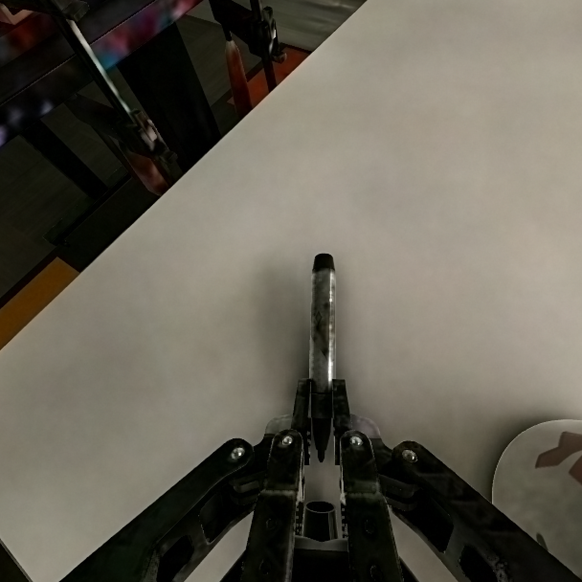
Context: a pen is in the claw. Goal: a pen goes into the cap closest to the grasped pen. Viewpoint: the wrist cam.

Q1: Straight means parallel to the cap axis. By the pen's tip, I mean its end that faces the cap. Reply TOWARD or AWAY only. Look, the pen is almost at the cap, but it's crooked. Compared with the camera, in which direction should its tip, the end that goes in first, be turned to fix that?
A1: TOWARD

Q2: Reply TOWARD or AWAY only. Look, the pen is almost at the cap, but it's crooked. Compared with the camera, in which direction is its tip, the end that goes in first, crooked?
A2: AWAY

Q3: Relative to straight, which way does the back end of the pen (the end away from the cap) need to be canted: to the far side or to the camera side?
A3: Far side

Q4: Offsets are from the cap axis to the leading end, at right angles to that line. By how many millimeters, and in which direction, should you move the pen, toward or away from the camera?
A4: 5 mm toward the camera

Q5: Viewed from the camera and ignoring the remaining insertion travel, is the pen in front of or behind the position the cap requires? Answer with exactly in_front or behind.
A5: behind
